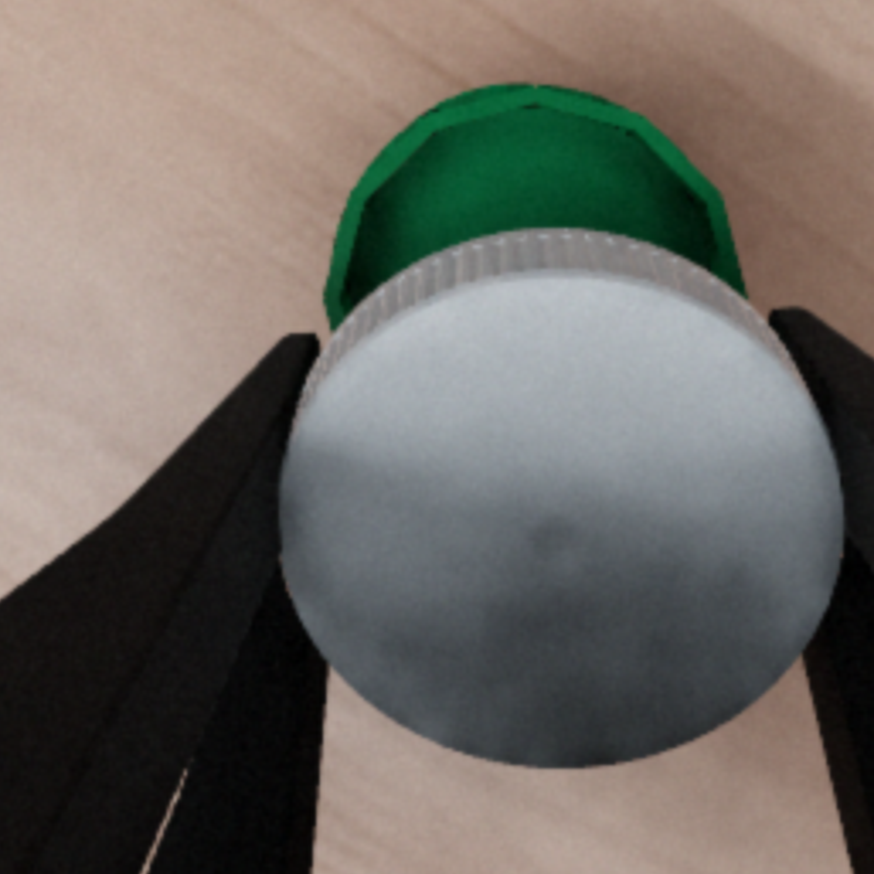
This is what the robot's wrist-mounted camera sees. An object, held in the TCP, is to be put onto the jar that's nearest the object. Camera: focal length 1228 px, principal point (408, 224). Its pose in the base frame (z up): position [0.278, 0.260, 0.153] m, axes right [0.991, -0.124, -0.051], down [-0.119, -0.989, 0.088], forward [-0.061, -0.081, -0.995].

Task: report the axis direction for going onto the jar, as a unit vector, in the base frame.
[0.00, 0.00, -1.00]

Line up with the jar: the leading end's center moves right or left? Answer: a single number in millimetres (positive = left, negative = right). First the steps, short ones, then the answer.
Leading end at (550, 476), jar at (532, 300)
Gap along the axis ≈ 7.4 mm
Pushed straight on, it lands at (544, 450)
Its miss has a component of 13.3 px right
Scale that way ≈ 11.97 px/mm
Offset = 13.3 / 11.97 = 1.1 mm
Answer: 1.1

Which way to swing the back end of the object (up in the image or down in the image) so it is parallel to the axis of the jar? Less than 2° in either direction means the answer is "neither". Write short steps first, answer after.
Leading end at (550, 476)
10 mm back along its center line: (557, 548)
If it were straight, that would be at (559, 518)
The difference has a component of 31.1 px down in the image
At about 13.84 px/mm, that's 31.1 / 13.84 = 2.2 mm
Its back end leans asin(2.2 / 10) = 13° that way, so its leading end points up in the image
Answer: Up

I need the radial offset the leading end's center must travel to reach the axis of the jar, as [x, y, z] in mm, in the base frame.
[0.5, 12.8, 0.0]

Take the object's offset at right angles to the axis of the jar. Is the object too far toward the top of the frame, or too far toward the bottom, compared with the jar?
Too far toward the bottom

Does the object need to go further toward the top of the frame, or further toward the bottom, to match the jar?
Further toward the top
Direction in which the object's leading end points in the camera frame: [0.06, -0.31, 0.95]
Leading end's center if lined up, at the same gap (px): (537, 315)
